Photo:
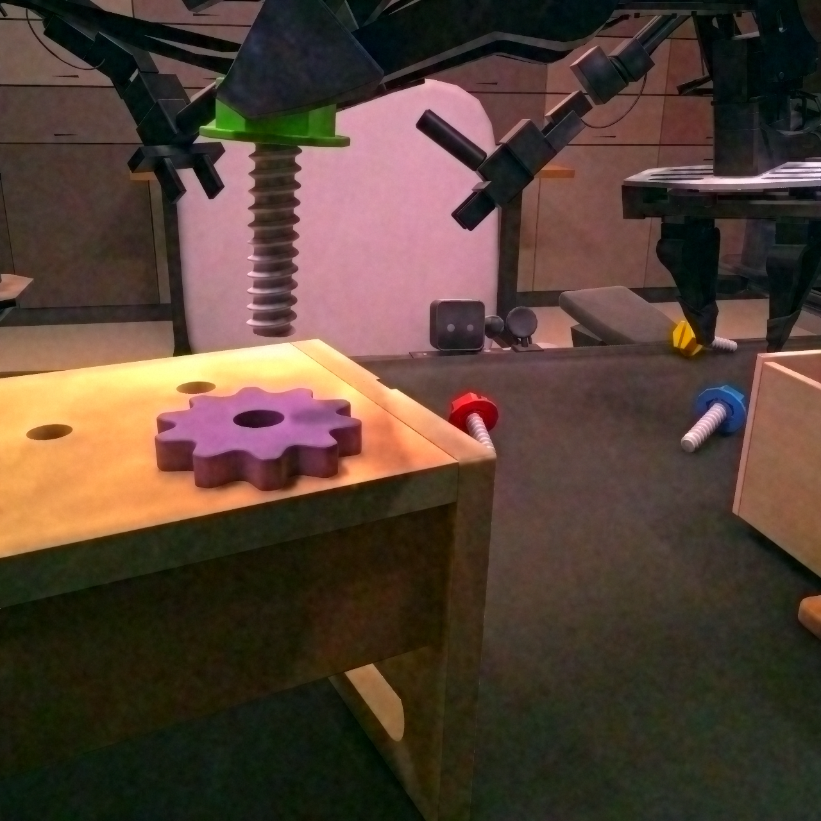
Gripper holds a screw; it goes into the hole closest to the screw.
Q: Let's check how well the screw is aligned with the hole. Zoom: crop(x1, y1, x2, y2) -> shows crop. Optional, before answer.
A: crop(20, 130, 450, 560)
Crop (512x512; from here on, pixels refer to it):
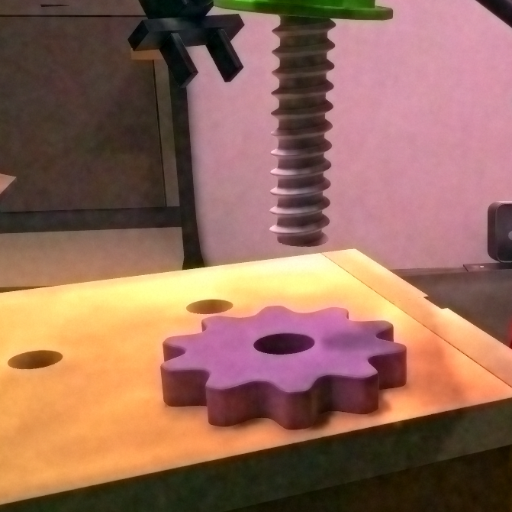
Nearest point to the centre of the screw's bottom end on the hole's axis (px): (278, 239)
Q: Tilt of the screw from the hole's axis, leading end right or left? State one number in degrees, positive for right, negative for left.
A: -4
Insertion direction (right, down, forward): [-0.01, 0.94, 0.35]
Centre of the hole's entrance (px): (284, 343)
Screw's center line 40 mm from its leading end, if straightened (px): (293, 46)
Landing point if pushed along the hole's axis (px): (306, 345)
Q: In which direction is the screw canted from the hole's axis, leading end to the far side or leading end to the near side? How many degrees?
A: Near side, 1 degree
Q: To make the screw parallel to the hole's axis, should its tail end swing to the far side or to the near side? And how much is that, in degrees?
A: Near side, 1 degree
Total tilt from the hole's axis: 4 degrees
